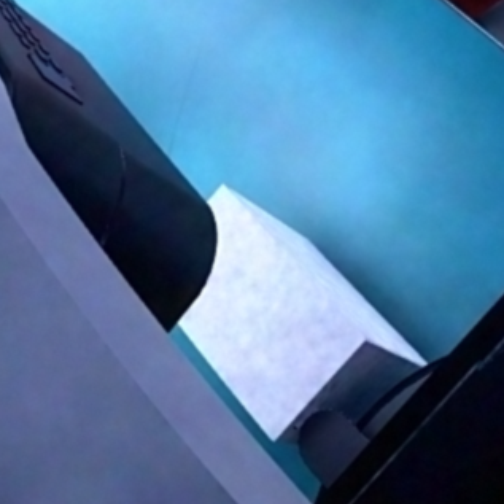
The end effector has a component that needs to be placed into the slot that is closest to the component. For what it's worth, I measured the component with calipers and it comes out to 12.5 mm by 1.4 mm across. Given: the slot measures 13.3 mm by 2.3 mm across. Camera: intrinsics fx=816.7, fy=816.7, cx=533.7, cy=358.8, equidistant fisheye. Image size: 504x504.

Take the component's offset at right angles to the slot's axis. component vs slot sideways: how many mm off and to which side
3.2 mm, left
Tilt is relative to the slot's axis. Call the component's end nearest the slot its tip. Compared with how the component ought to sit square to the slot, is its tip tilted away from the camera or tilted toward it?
Away from the camera
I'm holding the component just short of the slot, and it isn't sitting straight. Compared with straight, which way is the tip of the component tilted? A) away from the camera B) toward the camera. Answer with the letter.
A
